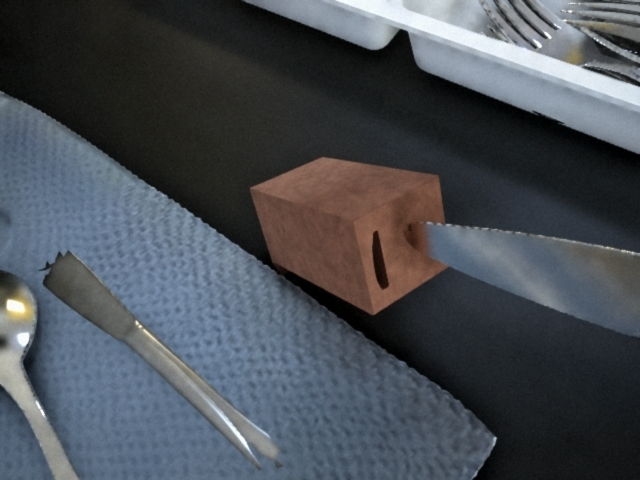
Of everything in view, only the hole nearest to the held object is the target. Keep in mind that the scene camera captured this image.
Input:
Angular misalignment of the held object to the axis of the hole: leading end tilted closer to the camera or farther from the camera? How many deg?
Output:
farther, 1.2°
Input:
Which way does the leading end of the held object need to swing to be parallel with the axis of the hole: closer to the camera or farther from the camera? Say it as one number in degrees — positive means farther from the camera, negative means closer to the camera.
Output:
-1.2
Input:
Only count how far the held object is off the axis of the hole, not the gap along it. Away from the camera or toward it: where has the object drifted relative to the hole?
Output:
Away from it
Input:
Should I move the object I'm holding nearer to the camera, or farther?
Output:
I should move it nearer.
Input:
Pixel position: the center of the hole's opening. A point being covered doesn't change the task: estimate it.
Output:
(378, 261)
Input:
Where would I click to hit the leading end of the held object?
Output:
(404, 232)
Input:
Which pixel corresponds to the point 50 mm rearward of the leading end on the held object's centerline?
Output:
(579, 285)
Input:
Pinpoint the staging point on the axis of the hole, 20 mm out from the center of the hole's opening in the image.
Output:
(431, 282)
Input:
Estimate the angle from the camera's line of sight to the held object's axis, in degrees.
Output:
45.0°
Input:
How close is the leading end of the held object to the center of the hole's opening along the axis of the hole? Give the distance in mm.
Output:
3.7 mm
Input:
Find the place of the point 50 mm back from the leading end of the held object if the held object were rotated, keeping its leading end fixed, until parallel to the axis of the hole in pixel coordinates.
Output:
(582, 286)
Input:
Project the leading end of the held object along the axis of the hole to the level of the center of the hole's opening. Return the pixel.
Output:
(395, 229)
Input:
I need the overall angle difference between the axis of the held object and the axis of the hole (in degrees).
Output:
1.2°
